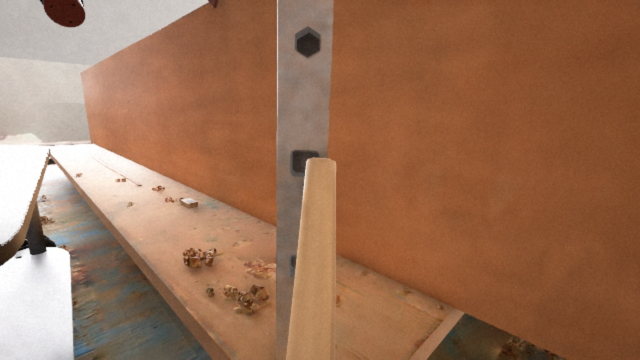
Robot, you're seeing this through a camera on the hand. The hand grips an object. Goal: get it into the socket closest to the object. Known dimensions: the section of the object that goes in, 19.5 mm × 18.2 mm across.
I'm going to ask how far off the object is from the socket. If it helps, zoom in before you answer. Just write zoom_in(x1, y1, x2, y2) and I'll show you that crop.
zoom_in(250, 100, 400, 250)
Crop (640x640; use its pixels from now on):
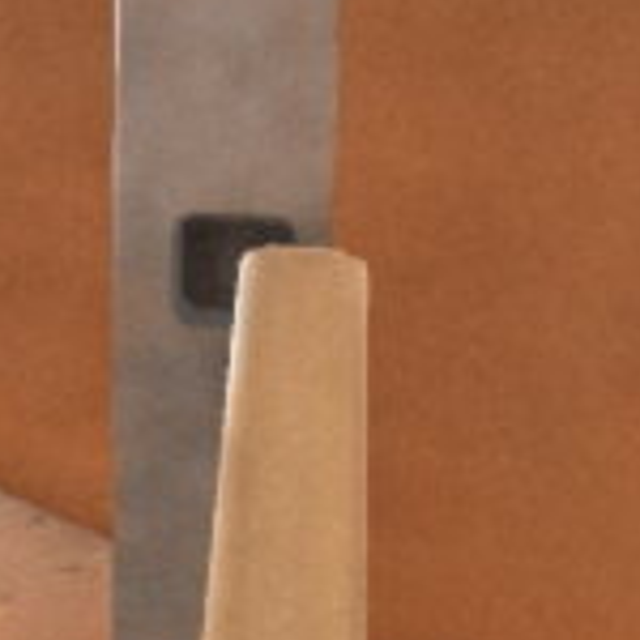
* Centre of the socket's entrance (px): (232, 272)
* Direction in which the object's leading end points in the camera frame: [0.03, -0.65, 0.76]
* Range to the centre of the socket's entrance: 21.0 cm
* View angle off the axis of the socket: 10 degrees
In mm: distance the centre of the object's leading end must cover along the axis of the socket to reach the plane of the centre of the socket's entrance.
Hard to tell from nearly end-on: about 0 to 19 mm. A look from the side would help.
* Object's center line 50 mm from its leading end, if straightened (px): (295, 361)
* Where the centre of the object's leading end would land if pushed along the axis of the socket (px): (302, 276)
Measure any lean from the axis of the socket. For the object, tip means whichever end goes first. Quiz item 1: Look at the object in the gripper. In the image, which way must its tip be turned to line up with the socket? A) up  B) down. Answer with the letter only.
B
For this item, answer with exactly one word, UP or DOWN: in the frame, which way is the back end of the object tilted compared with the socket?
DOWN
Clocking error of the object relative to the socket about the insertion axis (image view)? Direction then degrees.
CW 3 deg
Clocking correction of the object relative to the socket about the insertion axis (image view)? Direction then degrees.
CCW 3 deg
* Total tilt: 28 degrees
